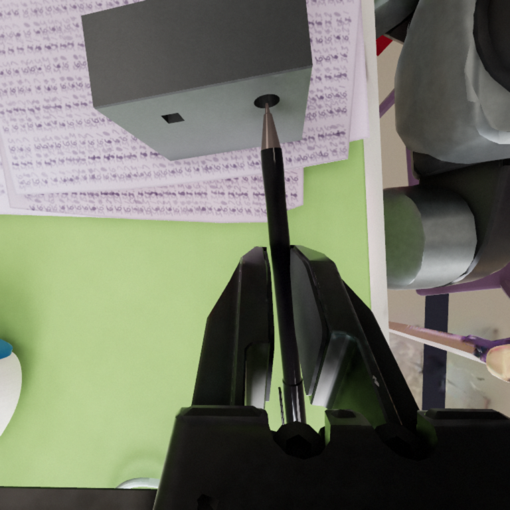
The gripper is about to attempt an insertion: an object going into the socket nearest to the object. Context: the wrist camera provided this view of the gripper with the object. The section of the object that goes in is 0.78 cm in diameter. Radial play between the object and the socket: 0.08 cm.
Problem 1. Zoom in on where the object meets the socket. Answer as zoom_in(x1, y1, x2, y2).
zoom_in(180, 40, 340, 200)
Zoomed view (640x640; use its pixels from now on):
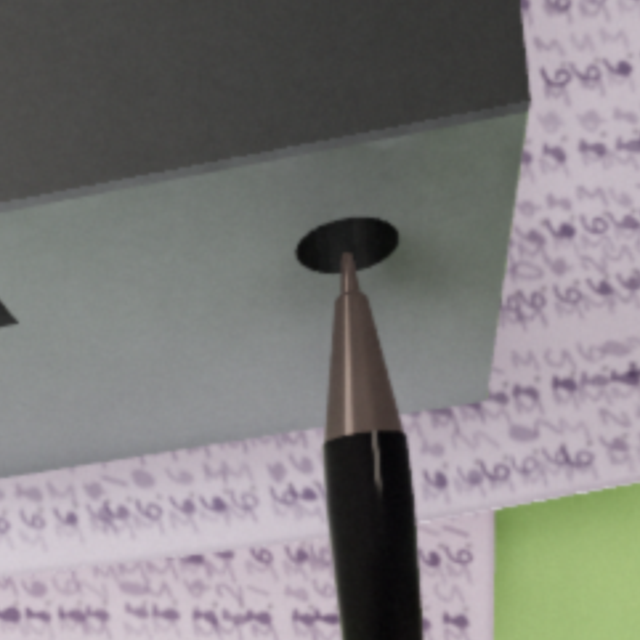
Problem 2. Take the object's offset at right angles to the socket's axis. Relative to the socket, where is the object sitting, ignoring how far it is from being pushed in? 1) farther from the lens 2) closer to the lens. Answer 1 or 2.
2
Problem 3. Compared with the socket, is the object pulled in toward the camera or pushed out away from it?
Pulled in
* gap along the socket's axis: 1.6 mm
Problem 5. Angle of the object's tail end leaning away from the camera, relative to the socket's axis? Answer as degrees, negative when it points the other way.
8
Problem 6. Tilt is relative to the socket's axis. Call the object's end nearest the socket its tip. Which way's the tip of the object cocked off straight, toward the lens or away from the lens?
Toward
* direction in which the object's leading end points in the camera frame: [-0.11, -0.98, -0.17]
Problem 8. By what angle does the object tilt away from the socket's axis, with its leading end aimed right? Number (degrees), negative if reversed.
1
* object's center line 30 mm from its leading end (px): [379, 598]
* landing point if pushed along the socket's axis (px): [344, 233]
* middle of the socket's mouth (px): [347, 246]
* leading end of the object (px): [346, 251]
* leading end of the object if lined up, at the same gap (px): [349, 264]
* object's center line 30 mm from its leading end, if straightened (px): [384, 592]
